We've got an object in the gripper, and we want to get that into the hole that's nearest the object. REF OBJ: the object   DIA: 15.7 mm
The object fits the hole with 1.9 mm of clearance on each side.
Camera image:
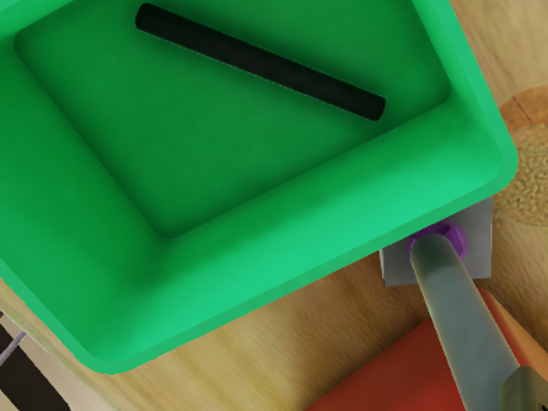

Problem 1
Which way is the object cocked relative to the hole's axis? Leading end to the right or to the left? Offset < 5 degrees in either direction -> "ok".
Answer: ok
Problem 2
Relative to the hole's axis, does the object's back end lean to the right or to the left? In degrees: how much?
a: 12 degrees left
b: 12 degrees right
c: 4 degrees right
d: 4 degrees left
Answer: c
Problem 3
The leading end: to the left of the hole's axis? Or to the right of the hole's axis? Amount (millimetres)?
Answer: left, 2.7 mm
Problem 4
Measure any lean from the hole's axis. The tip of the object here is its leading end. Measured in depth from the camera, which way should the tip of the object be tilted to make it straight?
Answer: Toward the camera
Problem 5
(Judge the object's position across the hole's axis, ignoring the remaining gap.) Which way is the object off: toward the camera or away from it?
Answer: Toward the camera, 3.1 mm.
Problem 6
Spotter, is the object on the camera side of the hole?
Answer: Yes
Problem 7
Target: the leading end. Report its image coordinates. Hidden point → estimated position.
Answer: (431, 252)
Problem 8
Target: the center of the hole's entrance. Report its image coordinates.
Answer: (437, 247)
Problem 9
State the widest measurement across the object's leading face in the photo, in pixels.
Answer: 45 px
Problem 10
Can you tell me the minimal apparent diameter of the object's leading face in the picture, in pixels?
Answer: 40 px
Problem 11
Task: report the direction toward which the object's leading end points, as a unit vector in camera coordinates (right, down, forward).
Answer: [-0.15, -0.28, 0.95]
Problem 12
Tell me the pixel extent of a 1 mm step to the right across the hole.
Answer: 2.7
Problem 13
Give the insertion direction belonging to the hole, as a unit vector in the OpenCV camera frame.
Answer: [-0.11, -0.39, 0.91]
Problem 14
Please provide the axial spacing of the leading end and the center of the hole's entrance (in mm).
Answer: 7.7 mm
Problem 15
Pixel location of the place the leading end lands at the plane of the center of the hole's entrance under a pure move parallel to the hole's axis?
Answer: (428, 242)
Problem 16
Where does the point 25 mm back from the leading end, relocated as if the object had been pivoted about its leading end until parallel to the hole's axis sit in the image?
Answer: (442, 292)
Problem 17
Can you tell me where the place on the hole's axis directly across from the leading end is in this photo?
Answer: (440, 257)
